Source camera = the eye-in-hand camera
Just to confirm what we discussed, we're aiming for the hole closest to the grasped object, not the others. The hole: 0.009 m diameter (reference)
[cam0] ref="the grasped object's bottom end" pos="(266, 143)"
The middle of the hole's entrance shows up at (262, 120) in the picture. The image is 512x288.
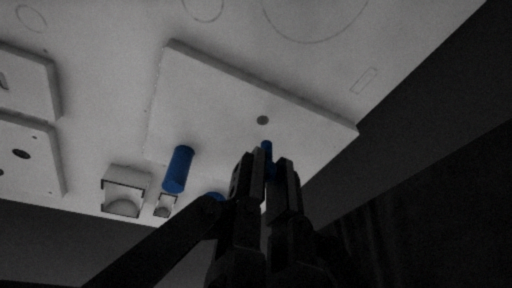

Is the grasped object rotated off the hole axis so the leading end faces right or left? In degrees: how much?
Hard to tell from this view: probably between 7° left and 22° right. I'd look again from closer, or from another side.
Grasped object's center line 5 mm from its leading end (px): (266, 148)

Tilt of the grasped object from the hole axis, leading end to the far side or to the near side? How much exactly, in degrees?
Hard to tell from this view: probably between 25° to the near side and 9° to the far side. I'd look again from closer, or from another side.
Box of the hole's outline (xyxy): [256, 115, 268, 125]
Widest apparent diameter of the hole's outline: 12 px
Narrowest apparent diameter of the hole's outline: 10 px
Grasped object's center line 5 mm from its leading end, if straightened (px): (266, 148)
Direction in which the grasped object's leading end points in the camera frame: [0.04, -0.70, 0.71]
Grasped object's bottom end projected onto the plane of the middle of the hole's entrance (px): (265, 127)

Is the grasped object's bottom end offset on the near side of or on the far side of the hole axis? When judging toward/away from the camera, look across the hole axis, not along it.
Far side
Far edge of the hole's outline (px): (263, 125)
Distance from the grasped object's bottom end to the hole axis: 7 mm
